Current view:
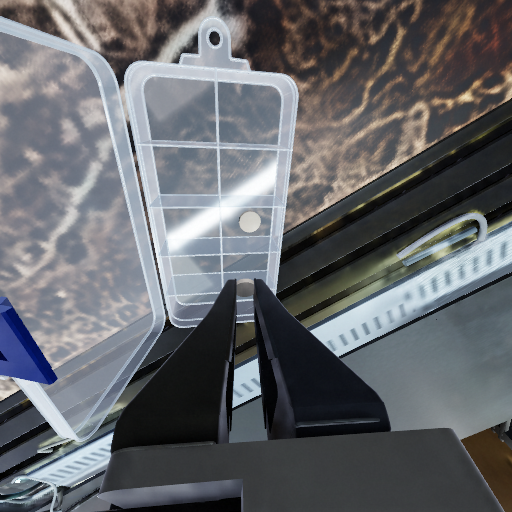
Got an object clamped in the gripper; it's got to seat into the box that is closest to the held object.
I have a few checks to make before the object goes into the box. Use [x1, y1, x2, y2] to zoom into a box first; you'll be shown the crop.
[190, 210, 300, 320]
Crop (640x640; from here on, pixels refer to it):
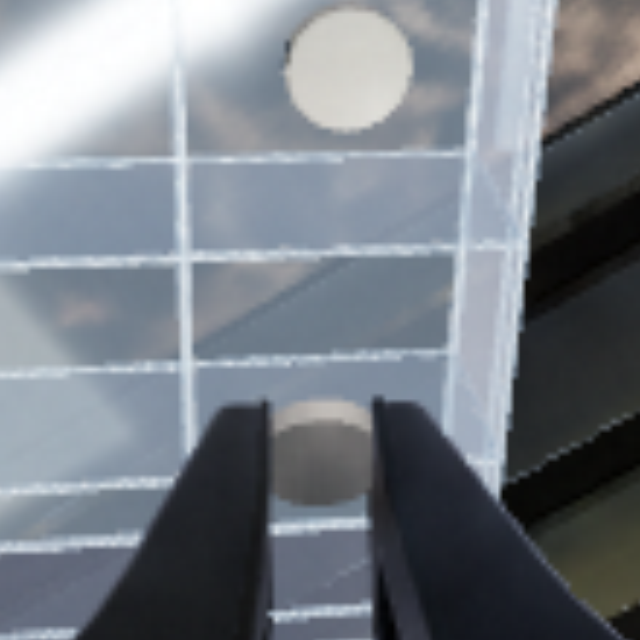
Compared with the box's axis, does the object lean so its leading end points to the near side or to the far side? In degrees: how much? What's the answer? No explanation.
Near side, 11°
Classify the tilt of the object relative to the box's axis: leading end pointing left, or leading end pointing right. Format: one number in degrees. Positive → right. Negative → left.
7
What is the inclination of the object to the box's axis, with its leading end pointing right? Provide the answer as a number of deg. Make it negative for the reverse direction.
7
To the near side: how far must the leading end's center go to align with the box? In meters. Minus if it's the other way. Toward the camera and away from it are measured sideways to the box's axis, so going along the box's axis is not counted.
0.002
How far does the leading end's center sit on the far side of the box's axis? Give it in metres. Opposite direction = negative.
0.002
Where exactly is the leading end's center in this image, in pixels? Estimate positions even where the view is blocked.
[319, 433]
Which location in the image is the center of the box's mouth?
[353, 365]
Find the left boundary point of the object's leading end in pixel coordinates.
[254, 442]
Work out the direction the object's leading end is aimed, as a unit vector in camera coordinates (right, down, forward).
[-0.08, -0.67, 0.73]
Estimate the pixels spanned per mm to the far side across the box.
8.6
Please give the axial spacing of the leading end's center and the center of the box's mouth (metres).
0.006 m
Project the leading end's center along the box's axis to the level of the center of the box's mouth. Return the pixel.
[311, 393]
